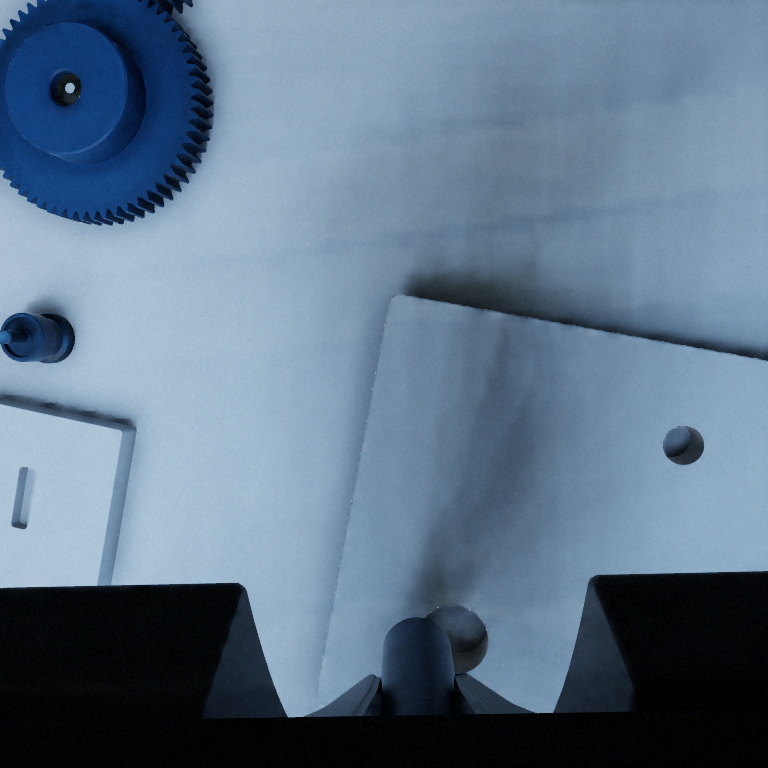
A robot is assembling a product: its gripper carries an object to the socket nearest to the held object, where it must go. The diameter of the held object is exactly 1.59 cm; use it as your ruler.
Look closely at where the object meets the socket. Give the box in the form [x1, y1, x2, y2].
[300, 540, 510, 750]
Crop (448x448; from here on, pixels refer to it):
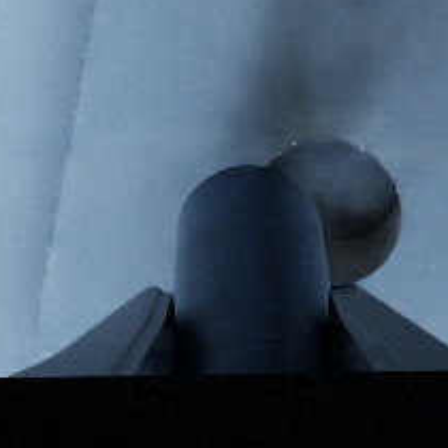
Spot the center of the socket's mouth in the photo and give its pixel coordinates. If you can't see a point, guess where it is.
[326, 212]
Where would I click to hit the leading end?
[249, 235]
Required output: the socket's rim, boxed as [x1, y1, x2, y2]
[253, 140, 399, 284]
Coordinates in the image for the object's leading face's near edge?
[265, 165]
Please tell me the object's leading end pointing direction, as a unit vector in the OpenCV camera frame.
[0.03, -0.05, 1.00]
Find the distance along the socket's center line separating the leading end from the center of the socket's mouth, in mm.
11.7
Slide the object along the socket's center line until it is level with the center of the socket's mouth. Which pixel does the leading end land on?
[260, 197]
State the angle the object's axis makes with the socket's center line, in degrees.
7
